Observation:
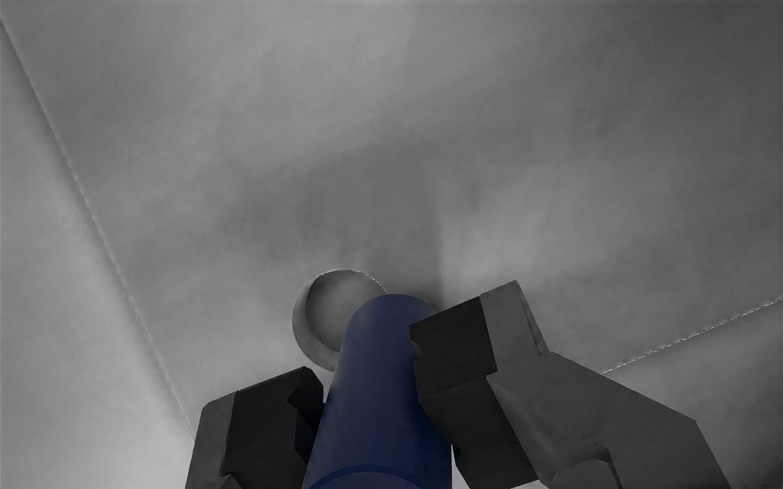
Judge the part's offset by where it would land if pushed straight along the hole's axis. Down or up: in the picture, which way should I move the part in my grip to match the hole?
up

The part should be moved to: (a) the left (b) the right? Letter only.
a

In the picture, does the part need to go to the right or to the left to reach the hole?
It needs to go to the left.

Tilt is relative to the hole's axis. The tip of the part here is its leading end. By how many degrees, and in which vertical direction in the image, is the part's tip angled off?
13° up

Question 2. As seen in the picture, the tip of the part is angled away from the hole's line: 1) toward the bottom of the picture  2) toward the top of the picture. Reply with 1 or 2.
2

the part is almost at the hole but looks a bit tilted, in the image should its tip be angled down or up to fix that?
its tip should be angled down.
